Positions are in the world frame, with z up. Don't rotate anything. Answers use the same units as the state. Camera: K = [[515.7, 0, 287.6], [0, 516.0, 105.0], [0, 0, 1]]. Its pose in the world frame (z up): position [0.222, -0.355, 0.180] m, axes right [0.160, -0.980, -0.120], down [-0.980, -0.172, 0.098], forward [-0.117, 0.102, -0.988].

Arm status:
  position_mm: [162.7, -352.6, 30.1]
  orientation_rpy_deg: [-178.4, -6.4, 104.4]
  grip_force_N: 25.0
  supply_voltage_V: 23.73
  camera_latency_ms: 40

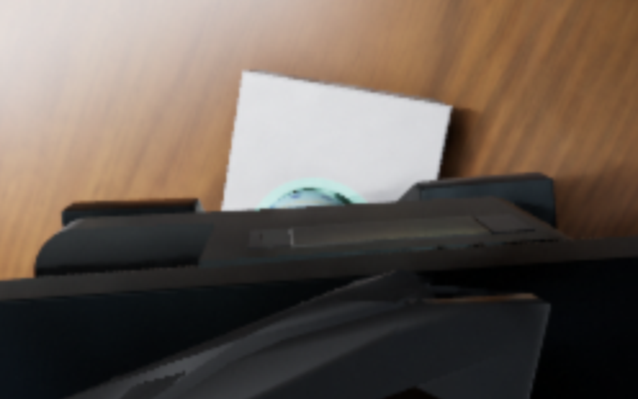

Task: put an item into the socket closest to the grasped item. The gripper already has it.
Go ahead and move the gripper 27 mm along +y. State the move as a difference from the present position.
[0.0, 27.0, 0.0]

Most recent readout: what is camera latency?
40 ms

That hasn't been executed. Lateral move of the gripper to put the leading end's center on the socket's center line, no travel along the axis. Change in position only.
[-1.5, -1.9, 0.0]
